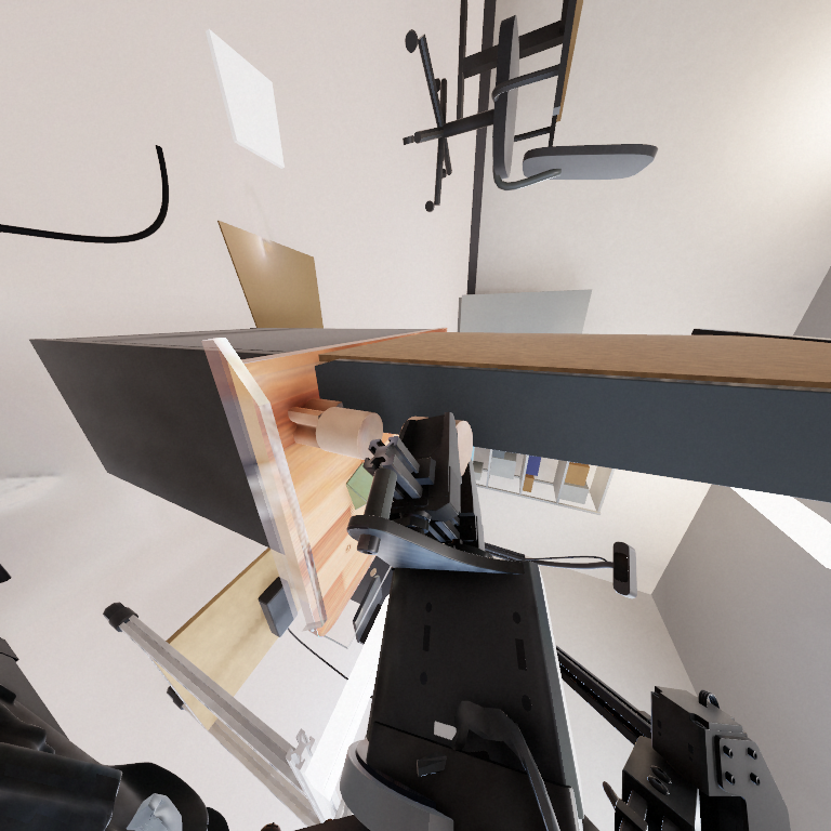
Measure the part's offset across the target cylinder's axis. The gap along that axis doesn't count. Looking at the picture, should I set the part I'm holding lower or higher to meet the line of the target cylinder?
lower
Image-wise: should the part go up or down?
Down
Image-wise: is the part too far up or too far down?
Too far up
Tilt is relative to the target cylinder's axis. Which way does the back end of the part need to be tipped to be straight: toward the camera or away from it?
The back end needs to be tipped away from the camera.
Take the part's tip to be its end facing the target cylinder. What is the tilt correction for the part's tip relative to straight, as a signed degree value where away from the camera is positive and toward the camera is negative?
-15°
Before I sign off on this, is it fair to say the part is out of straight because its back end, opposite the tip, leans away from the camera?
No
